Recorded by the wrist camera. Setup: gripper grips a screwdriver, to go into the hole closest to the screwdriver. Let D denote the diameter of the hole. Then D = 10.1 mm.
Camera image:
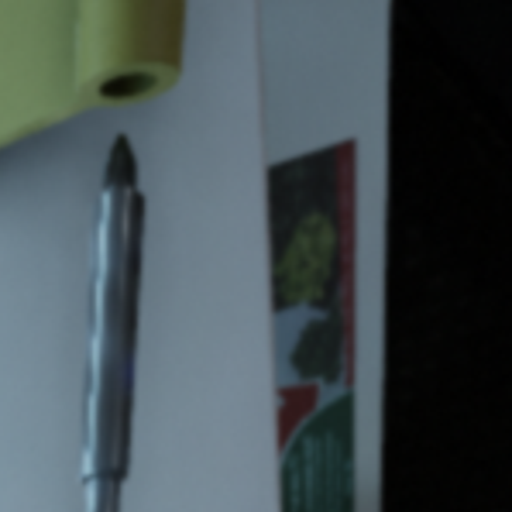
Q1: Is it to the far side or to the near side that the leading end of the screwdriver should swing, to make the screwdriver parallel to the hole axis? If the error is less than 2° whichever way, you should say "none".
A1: near side
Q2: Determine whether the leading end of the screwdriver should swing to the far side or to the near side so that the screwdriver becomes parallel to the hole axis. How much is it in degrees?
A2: 19° to the near side
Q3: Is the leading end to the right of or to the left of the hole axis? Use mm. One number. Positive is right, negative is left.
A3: -0.6
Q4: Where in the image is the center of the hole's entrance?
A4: (127, 85)
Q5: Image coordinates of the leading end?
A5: (122, 134)
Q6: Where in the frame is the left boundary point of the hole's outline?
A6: (98, 90)
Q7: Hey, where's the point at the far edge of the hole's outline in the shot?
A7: (127, 97)
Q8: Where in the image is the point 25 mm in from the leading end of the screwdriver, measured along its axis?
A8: (113, 286)
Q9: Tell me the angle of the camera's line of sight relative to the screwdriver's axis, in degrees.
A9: 56
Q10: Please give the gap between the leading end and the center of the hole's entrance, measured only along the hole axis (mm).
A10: 6.4
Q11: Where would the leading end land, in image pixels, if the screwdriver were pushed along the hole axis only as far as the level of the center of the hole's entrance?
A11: (124, 87)
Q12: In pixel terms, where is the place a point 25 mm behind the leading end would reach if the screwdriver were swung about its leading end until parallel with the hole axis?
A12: (114, 302)
